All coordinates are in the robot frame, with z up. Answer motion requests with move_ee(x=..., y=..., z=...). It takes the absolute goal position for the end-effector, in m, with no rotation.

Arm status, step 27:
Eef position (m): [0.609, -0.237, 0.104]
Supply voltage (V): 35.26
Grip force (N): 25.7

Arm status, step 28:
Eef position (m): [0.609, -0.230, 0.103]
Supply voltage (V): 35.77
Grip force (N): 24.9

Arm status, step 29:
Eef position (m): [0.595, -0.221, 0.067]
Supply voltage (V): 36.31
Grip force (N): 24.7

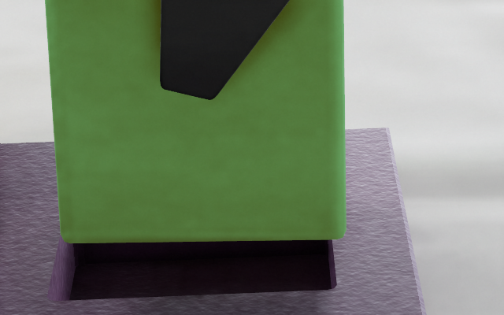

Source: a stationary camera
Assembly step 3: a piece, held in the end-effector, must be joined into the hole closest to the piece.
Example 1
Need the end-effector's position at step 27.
[0.609, -0.237, 0.104]
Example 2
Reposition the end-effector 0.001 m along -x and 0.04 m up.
move_ee(x=0.594, y=-0.221, z=0.107)
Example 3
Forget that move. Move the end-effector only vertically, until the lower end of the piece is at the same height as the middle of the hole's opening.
move_ee(x=0.595, y=-0.221, z=0.057)
